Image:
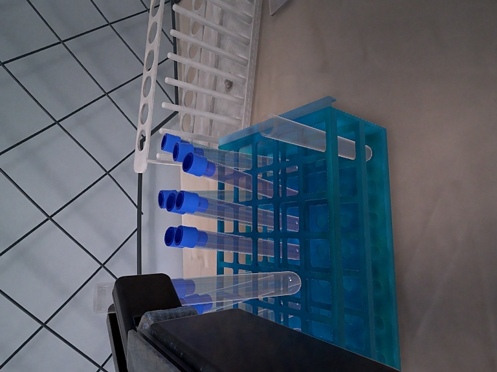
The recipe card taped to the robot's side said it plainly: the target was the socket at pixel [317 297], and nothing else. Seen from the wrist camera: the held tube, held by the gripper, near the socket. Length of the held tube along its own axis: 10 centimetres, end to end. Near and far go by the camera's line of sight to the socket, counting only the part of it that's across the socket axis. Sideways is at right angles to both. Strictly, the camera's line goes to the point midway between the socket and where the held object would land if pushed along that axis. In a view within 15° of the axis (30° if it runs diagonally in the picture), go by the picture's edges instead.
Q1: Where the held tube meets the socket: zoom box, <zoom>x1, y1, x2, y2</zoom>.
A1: <zoom>220, 200, 350, 330</zoom>
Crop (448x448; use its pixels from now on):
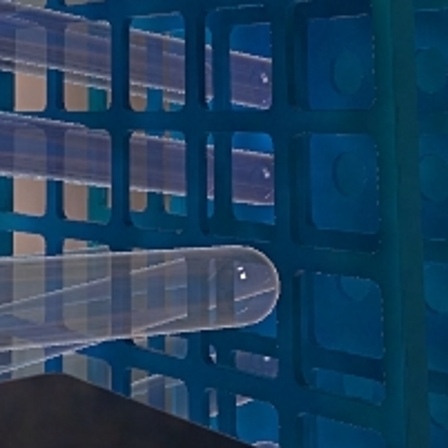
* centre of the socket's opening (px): (335, 335)
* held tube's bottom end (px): (270, 282)
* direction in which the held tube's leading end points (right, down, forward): [0.85, 0.09, 0.51]
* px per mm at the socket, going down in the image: 6.6
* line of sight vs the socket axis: 40°
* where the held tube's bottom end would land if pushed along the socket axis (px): (323, 275)
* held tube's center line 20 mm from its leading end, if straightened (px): (177, 296)
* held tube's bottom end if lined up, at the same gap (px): (282, 346)

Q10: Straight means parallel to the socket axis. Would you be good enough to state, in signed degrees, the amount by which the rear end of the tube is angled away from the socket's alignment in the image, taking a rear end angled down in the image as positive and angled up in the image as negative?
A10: -3°

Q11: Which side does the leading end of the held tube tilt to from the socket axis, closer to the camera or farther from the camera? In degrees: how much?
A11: 8° closer
